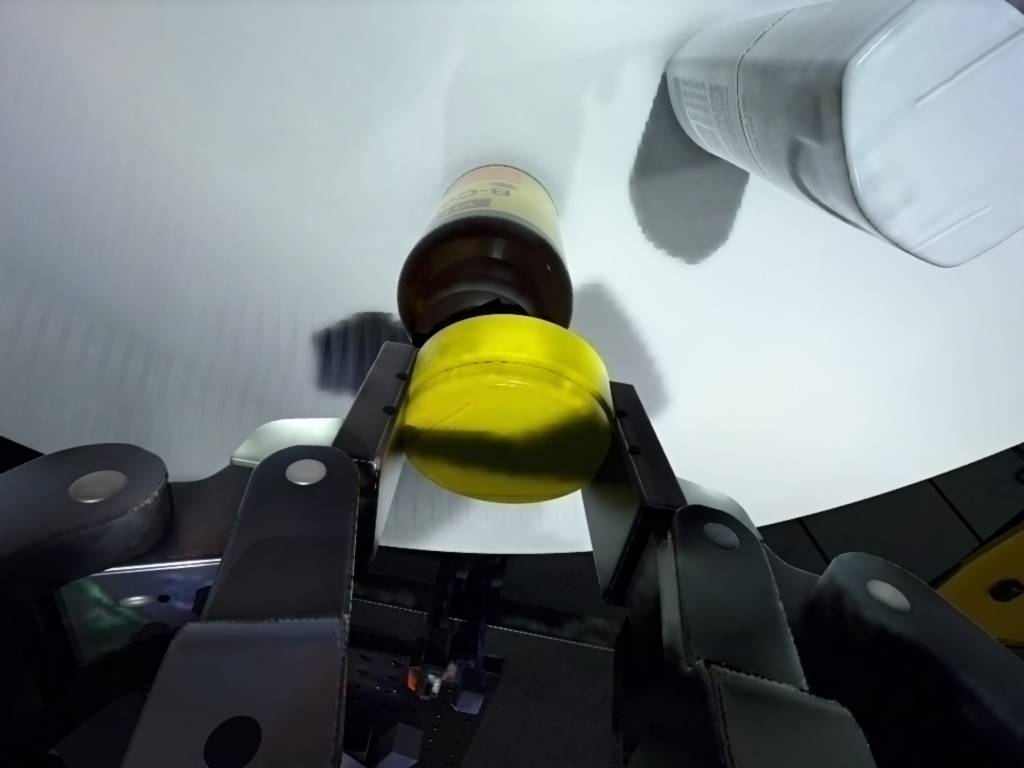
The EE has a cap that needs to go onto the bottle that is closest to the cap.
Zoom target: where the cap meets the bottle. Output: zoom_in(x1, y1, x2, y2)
zoom_in(370, 230, 690, 550)
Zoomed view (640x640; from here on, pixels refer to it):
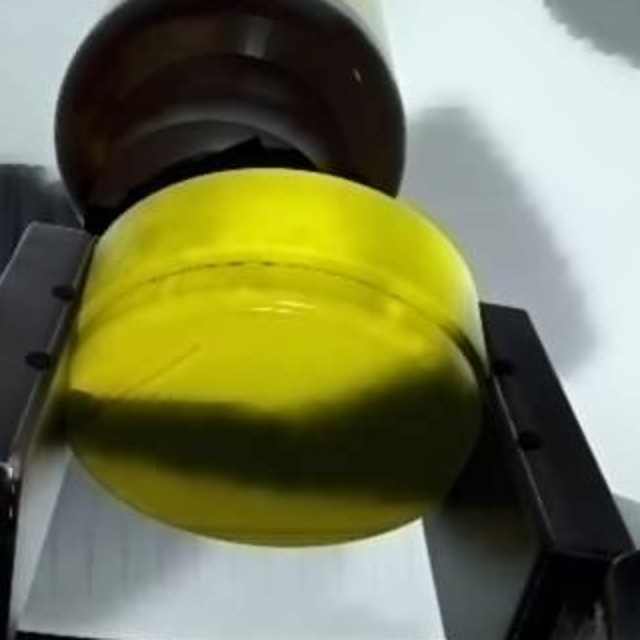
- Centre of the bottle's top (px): [215, 243]
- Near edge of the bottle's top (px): [226, 119]

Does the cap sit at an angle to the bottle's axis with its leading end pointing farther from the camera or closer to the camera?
Closer
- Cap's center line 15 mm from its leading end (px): [267, 444]

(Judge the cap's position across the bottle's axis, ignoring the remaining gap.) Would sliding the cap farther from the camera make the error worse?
No

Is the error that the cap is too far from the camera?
No

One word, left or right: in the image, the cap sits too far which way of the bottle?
right

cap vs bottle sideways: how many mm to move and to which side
8 mm, left
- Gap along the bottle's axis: 19 mm

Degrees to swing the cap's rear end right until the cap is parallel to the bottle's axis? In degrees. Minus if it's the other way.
1.2
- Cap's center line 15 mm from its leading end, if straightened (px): [274, 417]
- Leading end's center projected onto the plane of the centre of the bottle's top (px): [283, 230]
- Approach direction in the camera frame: [0.02, -0.55, 0.84]
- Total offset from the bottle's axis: 8 mm
